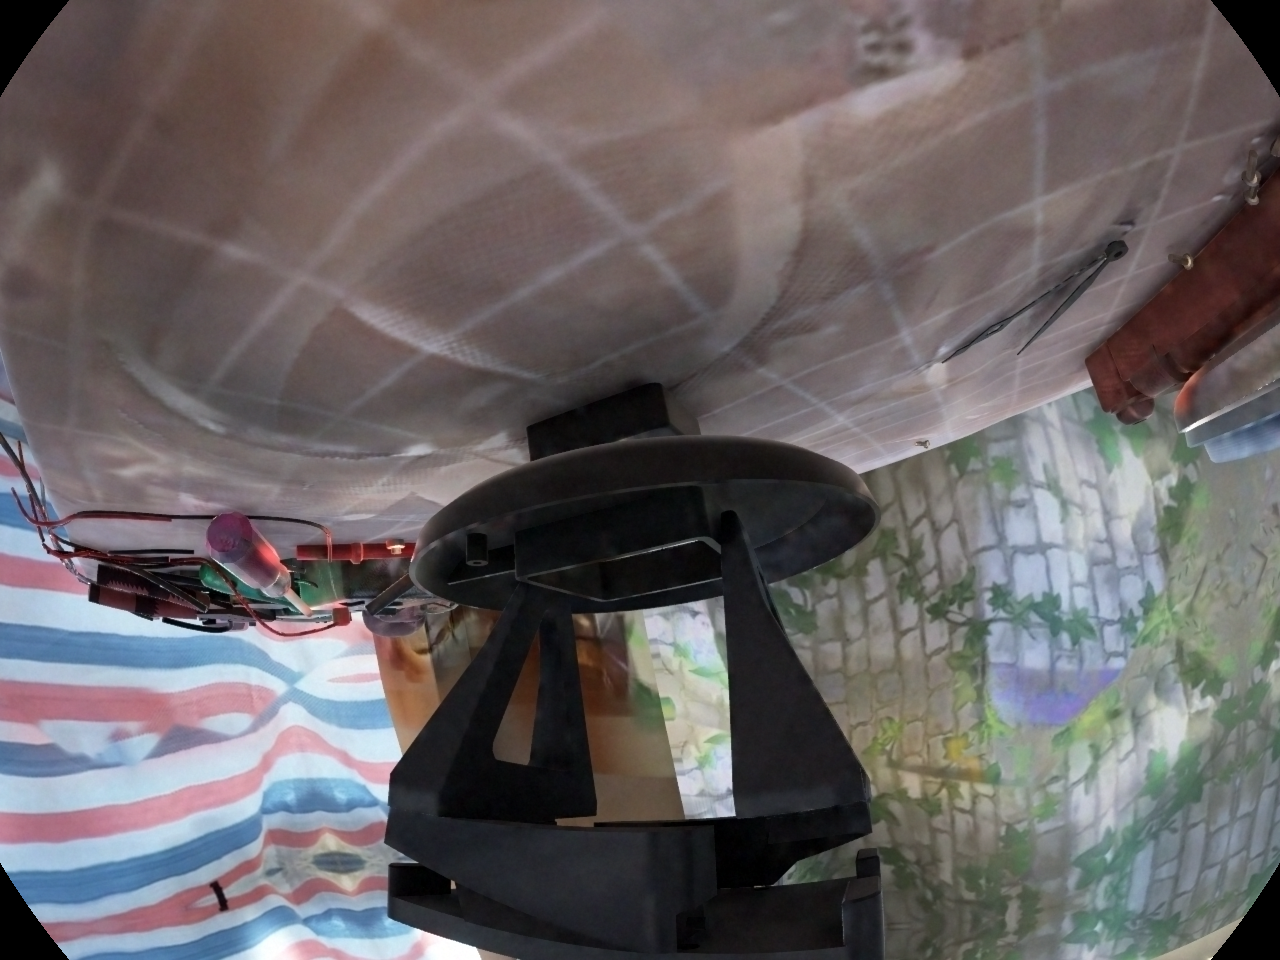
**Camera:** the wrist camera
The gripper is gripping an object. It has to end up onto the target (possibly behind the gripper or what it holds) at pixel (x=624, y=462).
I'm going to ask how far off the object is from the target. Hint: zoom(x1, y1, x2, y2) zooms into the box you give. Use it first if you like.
zoom(270, 150, 940, 820)
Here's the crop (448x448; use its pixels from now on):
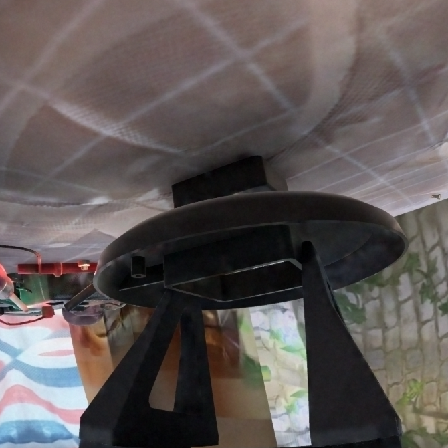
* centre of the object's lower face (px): [244, 254]
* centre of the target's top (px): [237, 208]
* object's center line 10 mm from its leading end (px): [247, 276]
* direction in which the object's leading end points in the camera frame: [-0.12, -0.91, 0.39]
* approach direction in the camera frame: [-0.19, -0.95, 0.23]
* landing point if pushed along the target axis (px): [234, 201]
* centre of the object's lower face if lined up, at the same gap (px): [246, 258]

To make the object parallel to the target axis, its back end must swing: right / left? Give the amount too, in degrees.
3.7° right

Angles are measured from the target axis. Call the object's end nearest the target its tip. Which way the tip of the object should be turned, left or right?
It should be turned to the left.

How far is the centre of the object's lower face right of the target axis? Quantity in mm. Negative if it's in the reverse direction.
-0.6

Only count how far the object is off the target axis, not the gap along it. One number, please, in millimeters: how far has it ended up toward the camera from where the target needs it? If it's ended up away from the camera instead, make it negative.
+13.2 mm

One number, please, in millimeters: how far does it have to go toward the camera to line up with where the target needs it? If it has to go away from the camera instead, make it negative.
-13.2 mm

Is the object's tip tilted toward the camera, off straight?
No.

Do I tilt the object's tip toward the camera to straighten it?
Yes.
